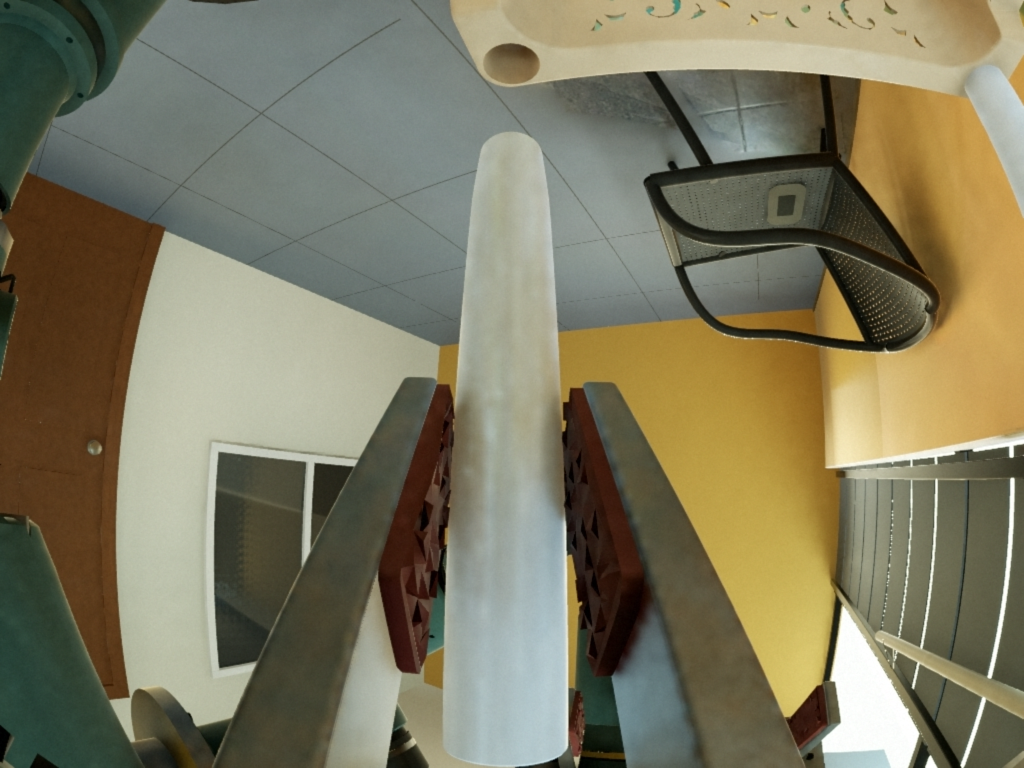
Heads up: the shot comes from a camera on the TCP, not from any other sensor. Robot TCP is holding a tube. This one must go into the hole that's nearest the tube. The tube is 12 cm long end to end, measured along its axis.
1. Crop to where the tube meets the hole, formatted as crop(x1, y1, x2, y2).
crop(320, 0, 770, 450)
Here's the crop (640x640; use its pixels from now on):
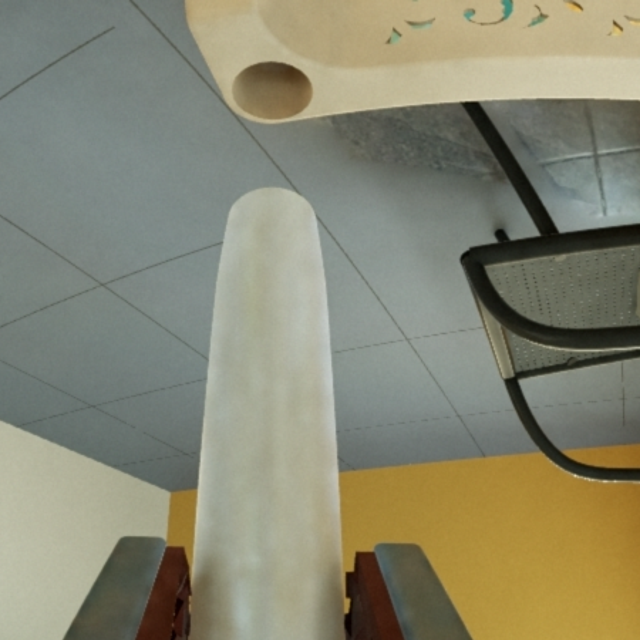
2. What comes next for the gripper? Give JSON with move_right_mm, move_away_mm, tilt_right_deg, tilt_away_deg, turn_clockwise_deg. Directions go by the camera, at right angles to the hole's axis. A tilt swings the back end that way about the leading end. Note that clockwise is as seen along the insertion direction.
{"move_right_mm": -1.7, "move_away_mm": -0.3, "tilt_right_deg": -1, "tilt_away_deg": 15, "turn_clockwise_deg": 0}
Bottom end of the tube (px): (271, 221)
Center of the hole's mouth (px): (272, 91)
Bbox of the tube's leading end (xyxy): [228, 185, 316, 254]
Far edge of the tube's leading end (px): (269, 254)
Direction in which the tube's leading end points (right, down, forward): [0.01, -0.90, 0.43]
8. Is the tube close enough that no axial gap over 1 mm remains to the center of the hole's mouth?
No
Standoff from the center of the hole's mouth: 35.6 mm
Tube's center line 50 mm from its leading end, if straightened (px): (255, 498)
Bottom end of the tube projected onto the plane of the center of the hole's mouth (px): (280, 92)
